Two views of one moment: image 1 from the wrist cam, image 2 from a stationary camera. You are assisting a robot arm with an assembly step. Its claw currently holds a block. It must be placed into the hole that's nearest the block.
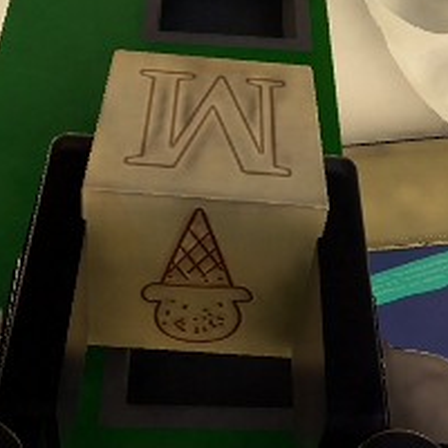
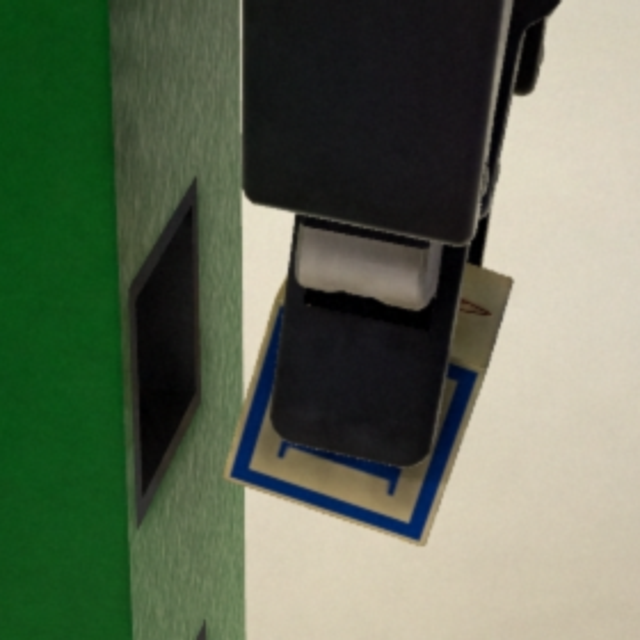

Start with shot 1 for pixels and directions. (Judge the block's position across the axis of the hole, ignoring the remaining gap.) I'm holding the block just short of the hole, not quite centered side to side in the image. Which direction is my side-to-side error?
Leftward.
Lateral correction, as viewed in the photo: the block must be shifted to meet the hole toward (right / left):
Right
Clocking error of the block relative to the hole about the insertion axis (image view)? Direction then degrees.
CW 1.8 deg
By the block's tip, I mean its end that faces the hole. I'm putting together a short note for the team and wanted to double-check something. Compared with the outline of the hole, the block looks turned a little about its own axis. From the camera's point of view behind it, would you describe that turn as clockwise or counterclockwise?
Clockwise
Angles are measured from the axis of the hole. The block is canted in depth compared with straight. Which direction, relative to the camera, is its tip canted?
Toward the camera
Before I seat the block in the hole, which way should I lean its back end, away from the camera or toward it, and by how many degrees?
Toward the camera, by 14.5 degrees.
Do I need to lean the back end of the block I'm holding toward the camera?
Yes.
